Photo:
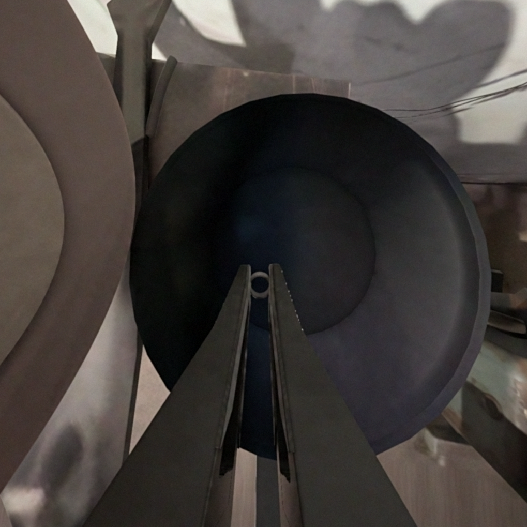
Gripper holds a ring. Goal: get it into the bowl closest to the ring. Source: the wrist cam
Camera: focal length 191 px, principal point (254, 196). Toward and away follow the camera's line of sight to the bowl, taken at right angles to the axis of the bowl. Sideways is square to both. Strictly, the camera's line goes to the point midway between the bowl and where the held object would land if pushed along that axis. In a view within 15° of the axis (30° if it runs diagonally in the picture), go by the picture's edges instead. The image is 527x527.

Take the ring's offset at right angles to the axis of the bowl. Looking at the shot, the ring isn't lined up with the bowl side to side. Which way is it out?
Left
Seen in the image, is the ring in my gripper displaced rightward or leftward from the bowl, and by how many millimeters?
Leftward, 27.4 mm
